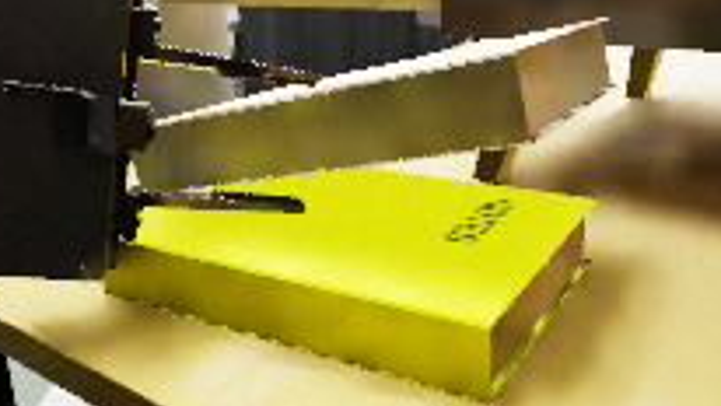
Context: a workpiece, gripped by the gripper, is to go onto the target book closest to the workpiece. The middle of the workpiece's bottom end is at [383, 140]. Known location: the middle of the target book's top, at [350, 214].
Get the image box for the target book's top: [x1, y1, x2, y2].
[93, 153, 596, 324]
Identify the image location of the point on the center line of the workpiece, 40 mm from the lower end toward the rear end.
[368, 74]
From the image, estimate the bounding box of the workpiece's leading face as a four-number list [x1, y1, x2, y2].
[141, 84, 621, 197]
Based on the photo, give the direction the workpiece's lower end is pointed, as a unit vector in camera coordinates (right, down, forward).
[0.22, 0.96, 0.16]
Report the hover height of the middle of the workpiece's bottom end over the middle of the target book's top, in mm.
38 mm
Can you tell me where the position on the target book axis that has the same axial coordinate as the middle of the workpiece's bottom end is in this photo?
[347, 152]
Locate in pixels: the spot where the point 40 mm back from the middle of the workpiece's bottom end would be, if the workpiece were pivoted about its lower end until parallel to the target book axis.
[381, 73]
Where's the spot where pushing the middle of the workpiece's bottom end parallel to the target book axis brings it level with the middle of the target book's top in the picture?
[384, 201]
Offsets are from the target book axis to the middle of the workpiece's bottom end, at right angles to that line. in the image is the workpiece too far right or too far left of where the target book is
too far right
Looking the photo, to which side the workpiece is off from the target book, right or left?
Right
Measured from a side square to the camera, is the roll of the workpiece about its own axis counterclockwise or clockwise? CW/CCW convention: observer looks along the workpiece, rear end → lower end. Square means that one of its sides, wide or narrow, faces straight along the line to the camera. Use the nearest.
Clockwise
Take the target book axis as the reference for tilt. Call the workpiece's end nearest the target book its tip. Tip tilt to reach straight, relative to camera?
9° away from the camera.
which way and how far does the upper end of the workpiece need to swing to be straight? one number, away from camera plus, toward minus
-9°
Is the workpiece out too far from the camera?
Yes
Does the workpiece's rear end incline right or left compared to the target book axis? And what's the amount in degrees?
Left, 11°
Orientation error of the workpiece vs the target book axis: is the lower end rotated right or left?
Right
